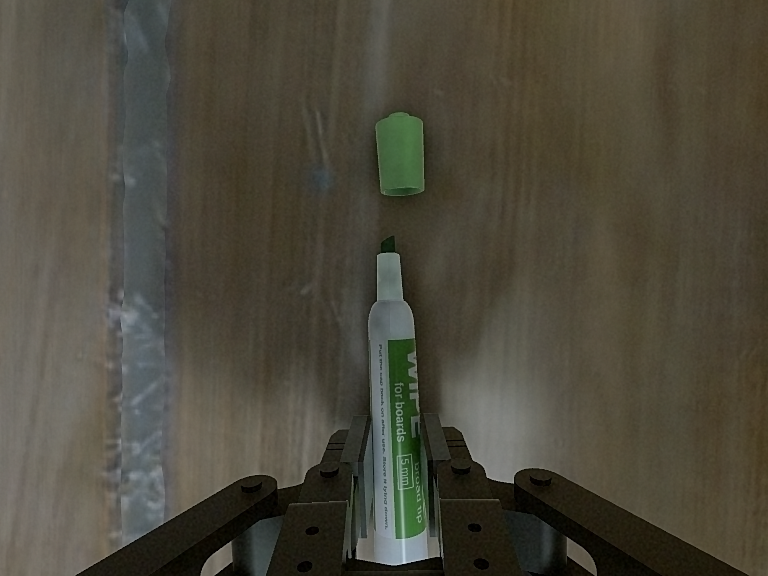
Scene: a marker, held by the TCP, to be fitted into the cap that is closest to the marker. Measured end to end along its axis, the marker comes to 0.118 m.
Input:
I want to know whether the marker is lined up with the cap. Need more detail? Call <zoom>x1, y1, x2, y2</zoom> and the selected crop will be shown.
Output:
<zoom>300, 130, 510, 340</zoom>
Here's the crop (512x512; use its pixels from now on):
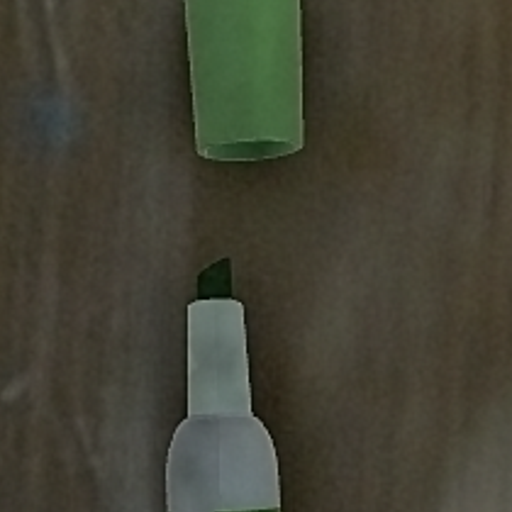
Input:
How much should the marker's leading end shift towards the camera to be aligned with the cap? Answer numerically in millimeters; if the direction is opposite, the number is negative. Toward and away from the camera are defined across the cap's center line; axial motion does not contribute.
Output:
-2.4
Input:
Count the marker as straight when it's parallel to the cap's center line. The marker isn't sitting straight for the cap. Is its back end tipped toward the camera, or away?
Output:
Toward
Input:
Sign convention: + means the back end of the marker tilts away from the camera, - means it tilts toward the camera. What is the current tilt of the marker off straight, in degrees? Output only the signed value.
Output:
-5
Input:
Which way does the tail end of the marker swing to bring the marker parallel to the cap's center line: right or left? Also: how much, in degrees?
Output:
1° right
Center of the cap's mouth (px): (250, 149)
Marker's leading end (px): (219, 257)
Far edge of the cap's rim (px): (249, 158)
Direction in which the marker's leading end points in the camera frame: [-0.04, -1.00, 0.06]
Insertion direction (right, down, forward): [-0.05, -1.00, -0.02]
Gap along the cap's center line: 15.8 mm
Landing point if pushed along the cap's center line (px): (213, 148)
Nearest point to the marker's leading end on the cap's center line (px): (255, 256)
